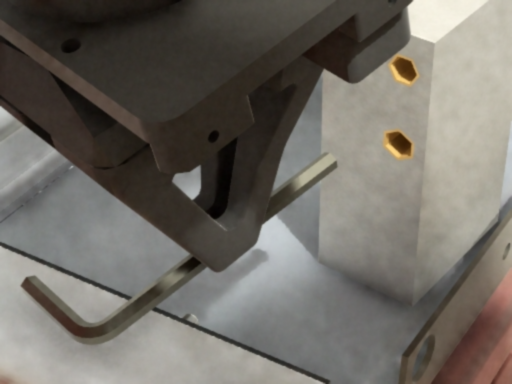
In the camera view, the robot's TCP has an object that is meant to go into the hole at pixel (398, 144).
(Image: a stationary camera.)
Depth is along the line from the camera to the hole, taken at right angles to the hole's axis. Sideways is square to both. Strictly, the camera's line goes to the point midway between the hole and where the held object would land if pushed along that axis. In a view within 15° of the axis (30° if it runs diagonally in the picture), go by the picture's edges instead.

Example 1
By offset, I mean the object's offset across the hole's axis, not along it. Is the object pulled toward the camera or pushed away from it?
pushed
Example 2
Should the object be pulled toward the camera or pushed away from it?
pulled
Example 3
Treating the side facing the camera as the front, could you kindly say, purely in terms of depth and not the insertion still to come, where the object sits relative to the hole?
Behind it
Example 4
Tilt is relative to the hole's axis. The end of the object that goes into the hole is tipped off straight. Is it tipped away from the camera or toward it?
toward
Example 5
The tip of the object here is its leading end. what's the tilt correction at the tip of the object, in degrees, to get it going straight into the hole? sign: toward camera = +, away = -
-16.7°
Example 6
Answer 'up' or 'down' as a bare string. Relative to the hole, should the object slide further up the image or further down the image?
down
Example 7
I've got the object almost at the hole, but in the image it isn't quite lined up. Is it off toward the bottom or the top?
top
